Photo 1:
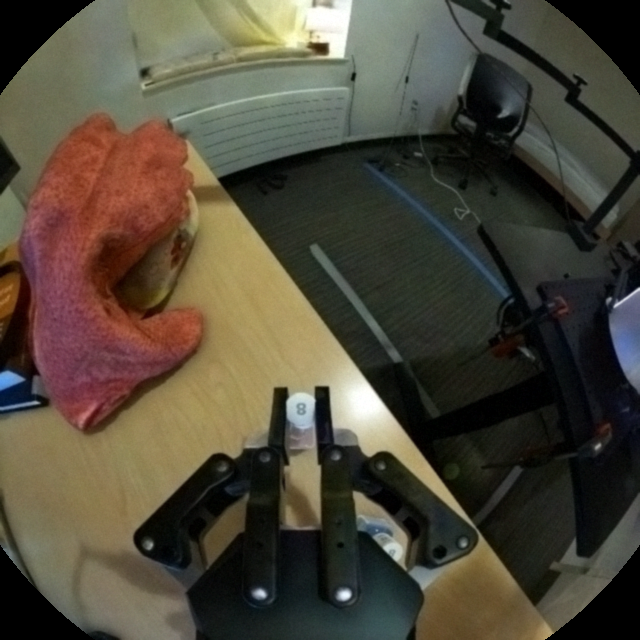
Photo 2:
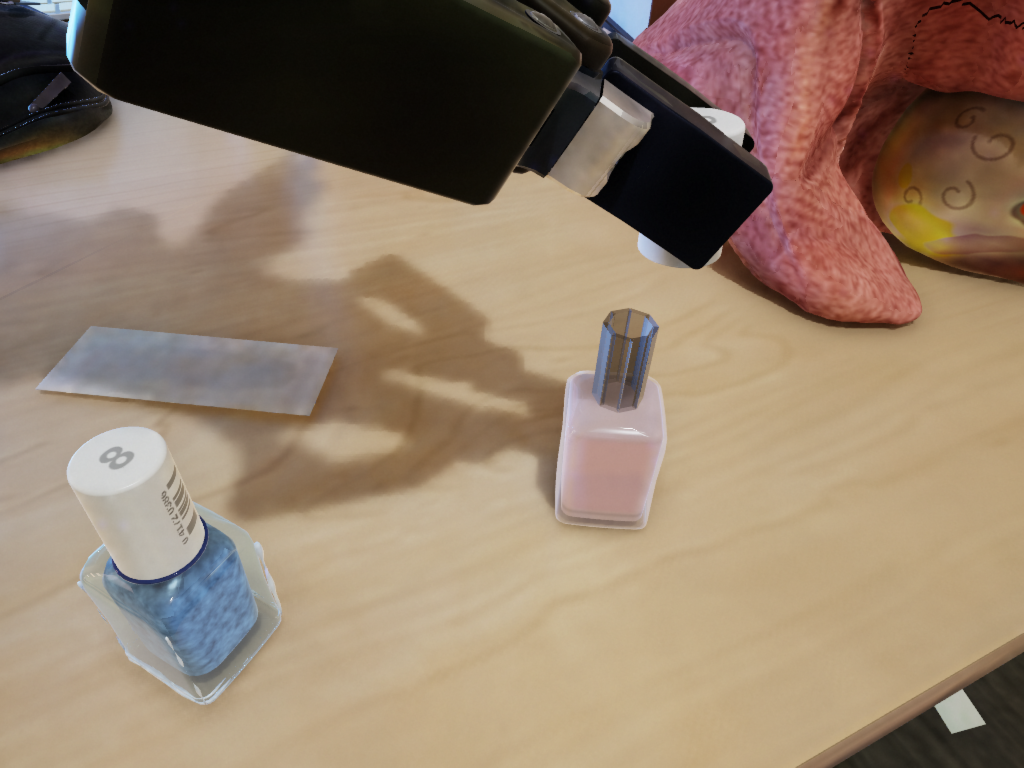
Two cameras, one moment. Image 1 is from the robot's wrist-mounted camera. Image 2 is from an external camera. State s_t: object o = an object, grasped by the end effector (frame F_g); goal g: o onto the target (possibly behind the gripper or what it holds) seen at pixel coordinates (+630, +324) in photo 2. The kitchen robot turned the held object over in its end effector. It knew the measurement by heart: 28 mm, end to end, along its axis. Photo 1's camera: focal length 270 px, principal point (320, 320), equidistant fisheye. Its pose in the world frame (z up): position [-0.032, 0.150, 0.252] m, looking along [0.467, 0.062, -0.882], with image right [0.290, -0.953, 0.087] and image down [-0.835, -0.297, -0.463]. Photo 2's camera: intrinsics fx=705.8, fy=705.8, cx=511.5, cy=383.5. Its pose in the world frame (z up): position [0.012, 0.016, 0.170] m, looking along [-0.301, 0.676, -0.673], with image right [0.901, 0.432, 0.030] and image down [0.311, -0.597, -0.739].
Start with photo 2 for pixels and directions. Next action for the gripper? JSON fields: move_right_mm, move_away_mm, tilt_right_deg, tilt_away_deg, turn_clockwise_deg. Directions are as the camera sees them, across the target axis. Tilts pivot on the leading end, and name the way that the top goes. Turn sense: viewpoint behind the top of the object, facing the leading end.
{"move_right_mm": -7.3, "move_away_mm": 2.5, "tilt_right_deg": 3, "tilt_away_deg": -3, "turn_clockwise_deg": 0}

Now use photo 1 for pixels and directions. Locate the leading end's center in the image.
(303, 414)

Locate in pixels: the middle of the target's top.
(297, 428)

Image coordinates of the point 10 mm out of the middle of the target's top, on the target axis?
(297, 427)

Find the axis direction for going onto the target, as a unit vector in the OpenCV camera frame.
[-0.09, 0.46, 0.88]

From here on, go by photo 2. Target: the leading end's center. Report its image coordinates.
(678, 248)

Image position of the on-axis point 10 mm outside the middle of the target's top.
(636, 290)

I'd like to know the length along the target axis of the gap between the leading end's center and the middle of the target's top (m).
0.024 m

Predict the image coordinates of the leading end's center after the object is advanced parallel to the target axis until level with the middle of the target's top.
(659, 336)

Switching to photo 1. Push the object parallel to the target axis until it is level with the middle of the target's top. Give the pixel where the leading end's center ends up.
(302, 418)
